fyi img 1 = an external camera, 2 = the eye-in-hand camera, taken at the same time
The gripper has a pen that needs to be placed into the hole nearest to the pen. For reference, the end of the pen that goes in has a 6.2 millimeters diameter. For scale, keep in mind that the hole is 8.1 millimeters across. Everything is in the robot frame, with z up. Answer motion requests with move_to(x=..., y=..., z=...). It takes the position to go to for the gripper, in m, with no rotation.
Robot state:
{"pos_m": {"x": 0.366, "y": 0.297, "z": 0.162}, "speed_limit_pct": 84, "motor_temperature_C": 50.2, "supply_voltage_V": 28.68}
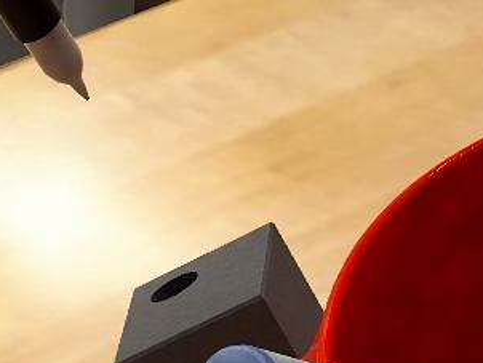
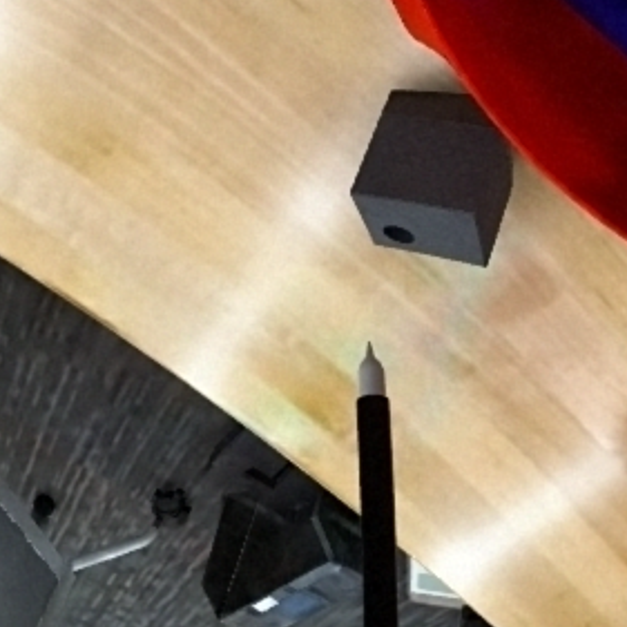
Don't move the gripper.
move_to(x=0.366, y=0.297, z=0.162)
